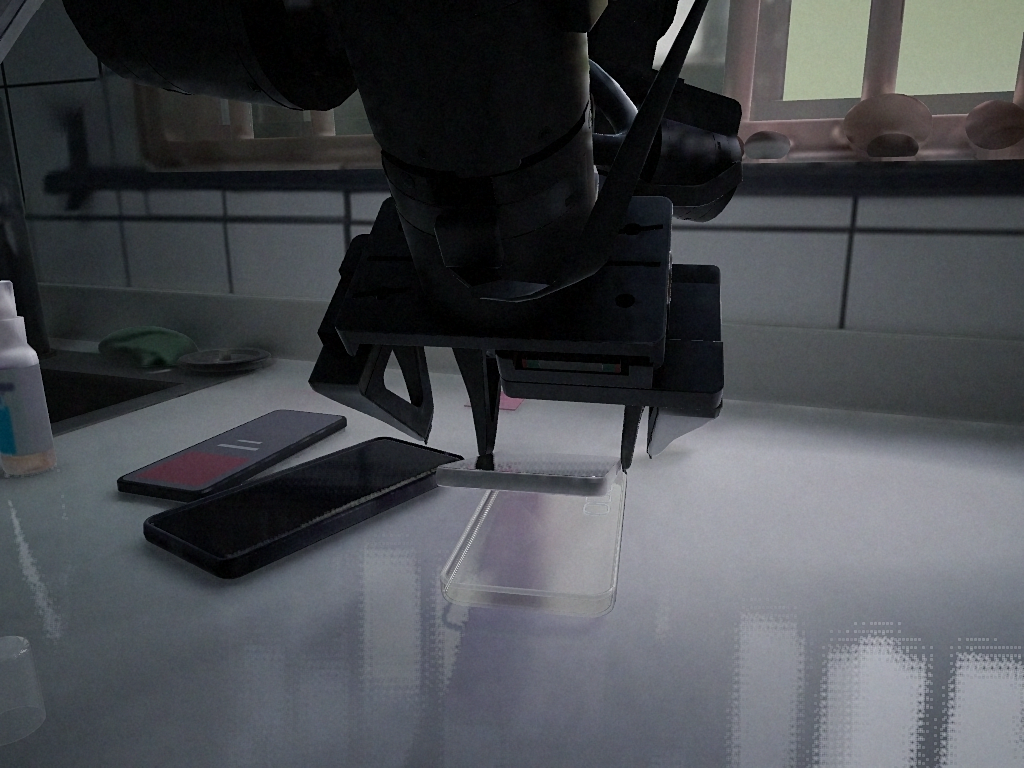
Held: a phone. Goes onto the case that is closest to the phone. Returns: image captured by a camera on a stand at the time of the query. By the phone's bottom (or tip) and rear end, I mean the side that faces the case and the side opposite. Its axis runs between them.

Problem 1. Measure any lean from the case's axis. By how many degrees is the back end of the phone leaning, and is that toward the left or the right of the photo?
2.3°, toward the right.

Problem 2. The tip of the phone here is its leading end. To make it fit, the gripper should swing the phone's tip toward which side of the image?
Right

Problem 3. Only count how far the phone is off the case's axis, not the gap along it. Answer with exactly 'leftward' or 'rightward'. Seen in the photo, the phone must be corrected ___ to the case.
rightward

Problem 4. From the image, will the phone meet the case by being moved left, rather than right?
No

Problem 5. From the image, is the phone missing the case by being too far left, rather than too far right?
Yes

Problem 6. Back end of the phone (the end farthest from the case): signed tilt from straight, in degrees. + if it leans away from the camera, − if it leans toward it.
16.4°

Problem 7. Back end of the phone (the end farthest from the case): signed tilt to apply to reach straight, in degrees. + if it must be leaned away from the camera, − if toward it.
-16.4°

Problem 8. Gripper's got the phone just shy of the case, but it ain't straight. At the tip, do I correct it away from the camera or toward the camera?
Away

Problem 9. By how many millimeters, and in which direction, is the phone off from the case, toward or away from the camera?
4 mm toward the camera

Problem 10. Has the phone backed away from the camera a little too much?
No
